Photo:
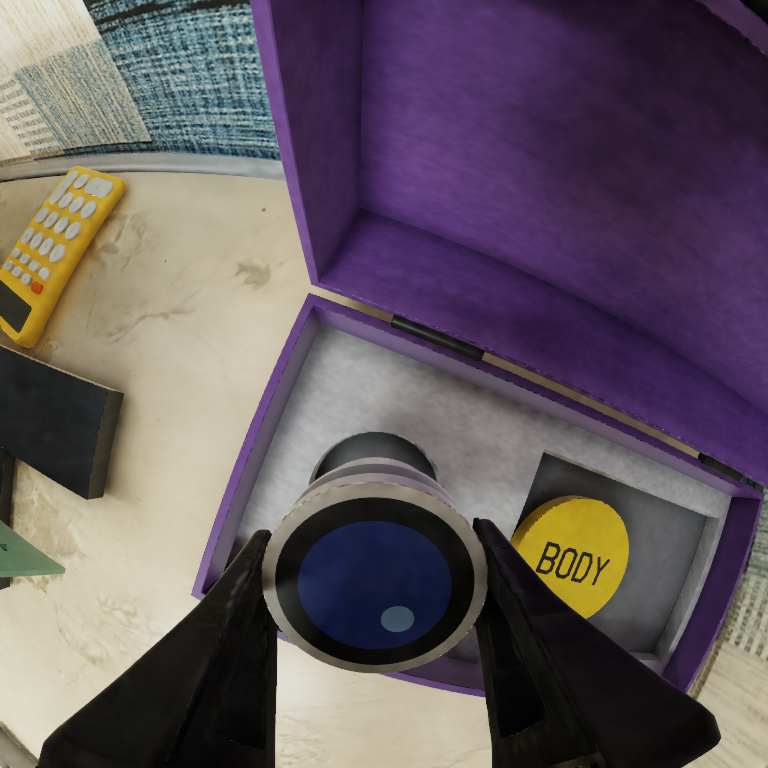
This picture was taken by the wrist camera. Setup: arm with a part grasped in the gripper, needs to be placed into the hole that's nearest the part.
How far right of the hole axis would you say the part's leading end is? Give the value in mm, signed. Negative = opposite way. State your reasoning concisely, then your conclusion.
Leading end at [375, 525], hole at [375, 499]
Gap along the axis ≈ 28.2 mm
Pushed straight in, it lands at [375, 511]
Its miss has a component of 0.5 px left
Scale that way ≈ 2.4 px/mm
Offset = 0.5 / 2.4 = 0.2 mm
So: -0.2
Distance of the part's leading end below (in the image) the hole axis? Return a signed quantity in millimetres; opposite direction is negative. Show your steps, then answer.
Leading end at [375, 525], hole at [375, 499]
Gap along the axis ≈ 28.2 mm
Pushed straight in, it lands at [375, 511]
Its miss has a component of 12.1 px down in the image
Scale that way ≈ 2.33 px/mm
Offset = 12.1 / 2.33 = 5.2 mm
So: 5.2
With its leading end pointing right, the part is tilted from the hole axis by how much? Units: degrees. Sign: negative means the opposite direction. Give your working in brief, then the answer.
Leading end at [375, 525]
30 mm back along its center line: [375, 562]
If it were straight, that would be at [376, 549]
The difference has a component of 1.4 px left
At about 3.71 px/mm, that's 1.4 / 3.71 = 0.4 mm
Its rear end leans asin(0.4 / 30) = 1° that way, so its leading end points right
So: 1
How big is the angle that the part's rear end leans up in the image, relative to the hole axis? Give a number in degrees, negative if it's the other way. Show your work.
Leading end at [375, 525]
30 mm back along its center line: [375, 562]
If it were straight, that would be at [376, 549]
The difference has a component of 13.4 px down in the image
At about 3.43 px/mm, that's 13.4 / 3.43 = 3.9 mm
Its rear end leans asin(3.9 / 30) = 7° that way, so its leading end points up in the image
So: -7
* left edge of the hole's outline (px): [306, 498]
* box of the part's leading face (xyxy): [305, 457, 445, 586]
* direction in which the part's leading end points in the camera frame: [-0.01, 0.02, 1.00]
